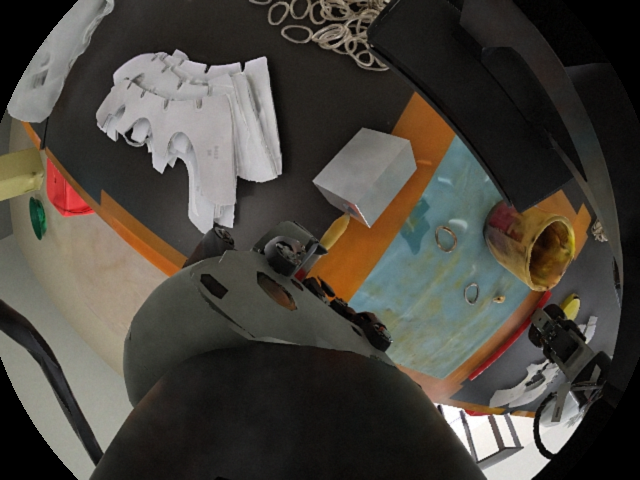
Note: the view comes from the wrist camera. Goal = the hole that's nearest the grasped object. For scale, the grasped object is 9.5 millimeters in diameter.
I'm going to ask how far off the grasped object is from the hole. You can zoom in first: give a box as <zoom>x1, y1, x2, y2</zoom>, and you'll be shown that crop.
<zoom>280, 190, 380, 290</zoom>
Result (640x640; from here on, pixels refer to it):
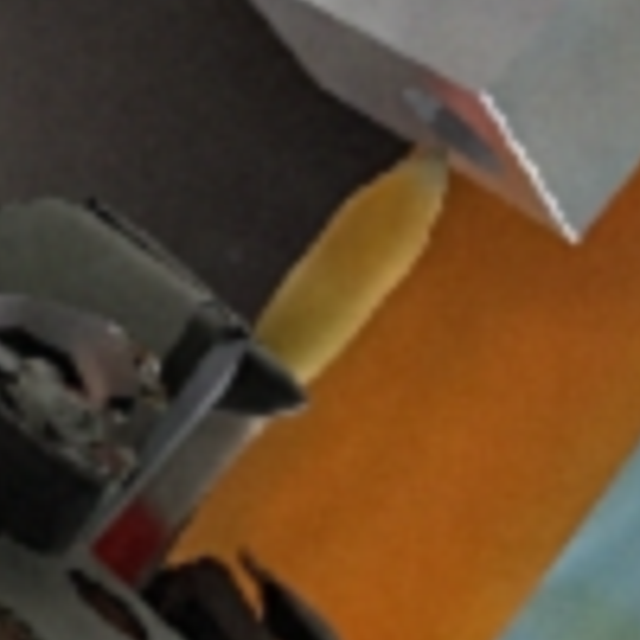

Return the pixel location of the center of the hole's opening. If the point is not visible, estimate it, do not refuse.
x=456, y=132

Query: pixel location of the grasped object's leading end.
x=449, y=147

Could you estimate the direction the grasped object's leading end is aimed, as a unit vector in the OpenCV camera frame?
[0.63, -0.77, 0.10]

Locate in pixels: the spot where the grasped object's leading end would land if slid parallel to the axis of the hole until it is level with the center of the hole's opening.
x=450, y=146

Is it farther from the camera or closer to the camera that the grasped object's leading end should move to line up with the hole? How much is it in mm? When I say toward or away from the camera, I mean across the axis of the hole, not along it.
Can't tell exactly from this view: somewhere between 14.0 mm closer and 1.0 mm closer. A closer look or another angle would help.

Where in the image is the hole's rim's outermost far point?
x=447, y=143

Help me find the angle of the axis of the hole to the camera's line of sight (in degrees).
78 degrees

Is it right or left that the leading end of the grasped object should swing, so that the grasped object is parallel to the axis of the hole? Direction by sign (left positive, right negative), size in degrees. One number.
-1

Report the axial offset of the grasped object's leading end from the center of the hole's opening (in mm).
0.1 mm

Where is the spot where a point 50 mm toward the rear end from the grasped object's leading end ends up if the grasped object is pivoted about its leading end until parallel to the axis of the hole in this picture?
x=142, y=509

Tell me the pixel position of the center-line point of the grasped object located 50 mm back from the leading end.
x=146, y=516
